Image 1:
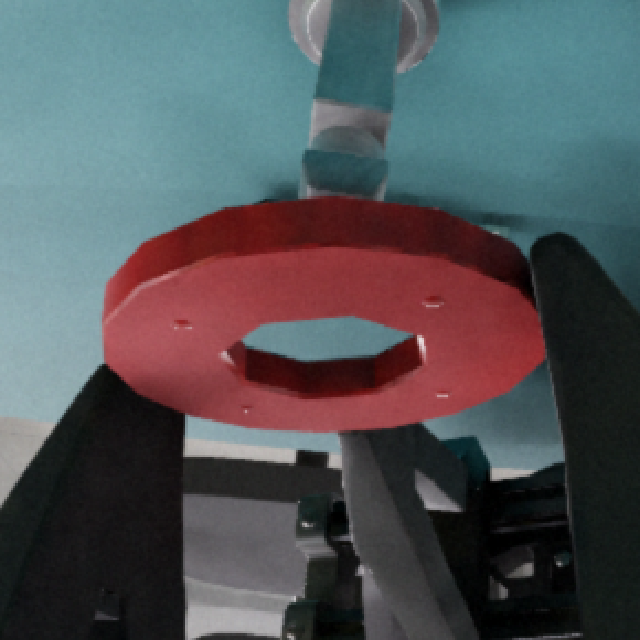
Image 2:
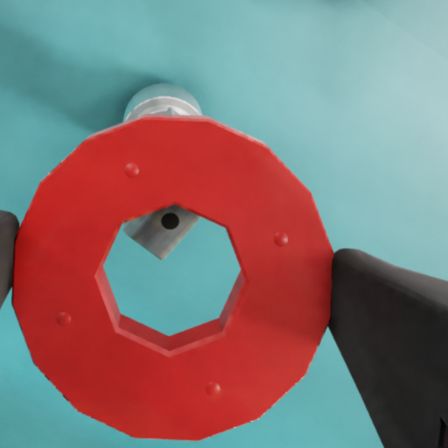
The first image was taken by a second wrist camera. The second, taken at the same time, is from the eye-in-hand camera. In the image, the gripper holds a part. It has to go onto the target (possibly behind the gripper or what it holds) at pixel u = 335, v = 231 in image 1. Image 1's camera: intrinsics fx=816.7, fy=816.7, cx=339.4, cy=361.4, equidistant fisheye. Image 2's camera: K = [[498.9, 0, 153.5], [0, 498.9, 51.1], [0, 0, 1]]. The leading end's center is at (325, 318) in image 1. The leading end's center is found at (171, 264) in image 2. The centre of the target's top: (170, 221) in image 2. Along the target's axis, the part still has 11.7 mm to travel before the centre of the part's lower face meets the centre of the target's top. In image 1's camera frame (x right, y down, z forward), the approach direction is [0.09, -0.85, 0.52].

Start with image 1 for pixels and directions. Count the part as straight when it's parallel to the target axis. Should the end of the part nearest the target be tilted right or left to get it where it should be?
right
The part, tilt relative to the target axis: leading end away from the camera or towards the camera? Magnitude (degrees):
8 degrees towards
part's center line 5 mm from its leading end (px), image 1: (326, 364)
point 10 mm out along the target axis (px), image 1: (326, 306)
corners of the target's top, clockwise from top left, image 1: (306, 183), (381, 195), (361, 273), (295, 263)
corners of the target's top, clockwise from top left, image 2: (178, 178), (214, 206), (161, 262), (126, 235)
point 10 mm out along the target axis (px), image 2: (172, 256)
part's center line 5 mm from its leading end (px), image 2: (172, 280)
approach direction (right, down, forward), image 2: [0.00, -0.17, 0.98]
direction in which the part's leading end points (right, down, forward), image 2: [0.01, 0.01, 1.00]
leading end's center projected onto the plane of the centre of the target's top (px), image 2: (168, 222)
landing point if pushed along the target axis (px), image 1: (336, 229)
